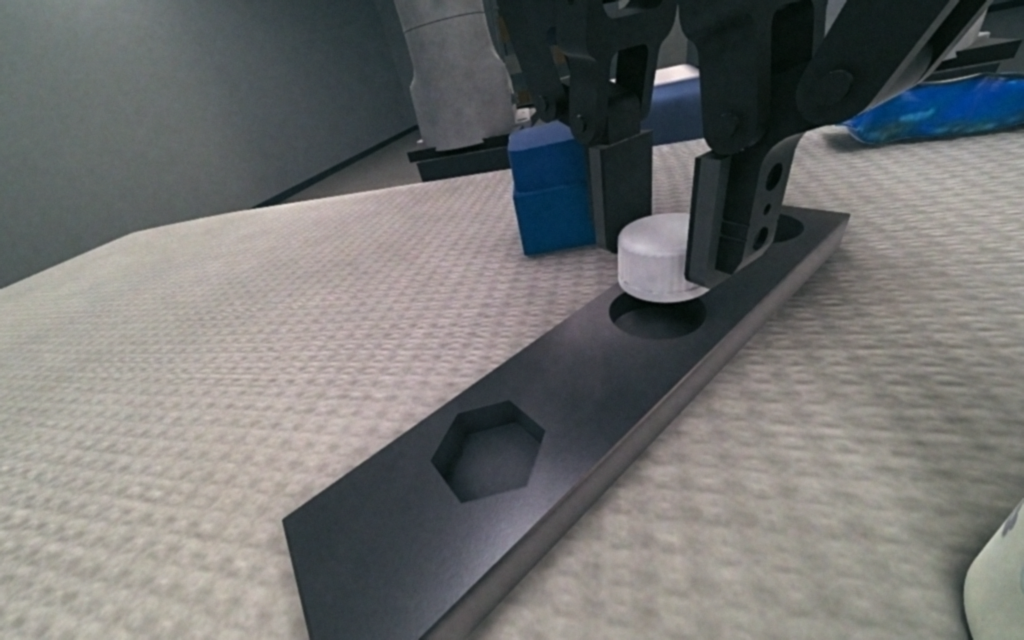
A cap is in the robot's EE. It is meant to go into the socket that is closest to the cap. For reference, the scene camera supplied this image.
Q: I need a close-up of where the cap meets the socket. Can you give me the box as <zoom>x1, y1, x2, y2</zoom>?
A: <zoom>560, 170, 760, 370</zoom>
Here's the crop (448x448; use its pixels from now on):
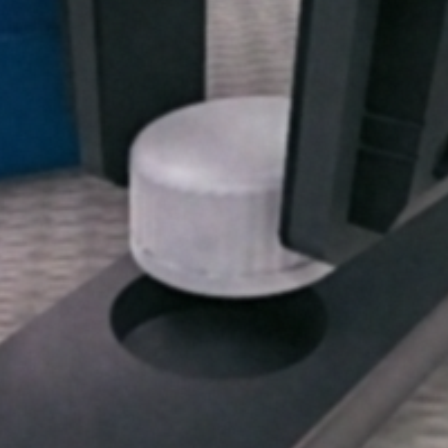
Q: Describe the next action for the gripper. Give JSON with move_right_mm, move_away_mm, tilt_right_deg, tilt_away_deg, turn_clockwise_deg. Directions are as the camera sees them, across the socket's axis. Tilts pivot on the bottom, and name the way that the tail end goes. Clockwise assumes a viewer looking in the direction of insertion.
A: {"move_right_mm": -2.6, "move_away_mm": -6.9, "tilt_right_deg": 1, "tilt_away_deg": 0, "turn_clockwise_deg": 0}
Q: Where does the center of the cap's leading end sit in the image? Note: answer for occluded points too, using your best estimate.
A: (235, 240)
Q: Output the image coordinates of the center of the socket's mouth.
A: (214, 313)
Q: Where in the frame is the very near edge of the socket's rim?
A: (210, 379)
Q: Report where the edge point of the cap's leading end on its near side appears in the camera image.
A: (233, 298)
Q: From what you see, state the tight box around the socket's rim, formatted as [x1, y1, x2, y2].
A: [110, 258, 328, 379]
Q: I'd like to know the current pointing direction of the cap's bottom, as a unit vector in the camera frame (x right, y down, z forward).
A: [0.21, 0.79, 0.57]
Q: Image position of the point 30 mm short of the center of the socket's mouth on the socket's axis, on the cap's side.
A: (220, 141)
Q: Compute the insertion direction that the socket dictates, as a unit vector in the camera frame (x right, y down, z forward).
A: [0.20, 0.79, 0.58]
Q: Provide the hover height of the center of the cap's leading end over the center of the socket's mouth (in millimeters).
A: 9.5 mm
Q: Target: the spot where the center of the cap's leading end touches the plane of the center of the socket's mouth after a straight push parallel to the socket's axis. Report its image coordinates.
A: (232, 289)
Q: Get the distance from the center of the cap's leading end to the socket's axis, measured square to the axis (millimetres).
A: 7.4 mm
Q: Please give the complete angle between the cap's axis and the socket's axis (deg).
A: 1°
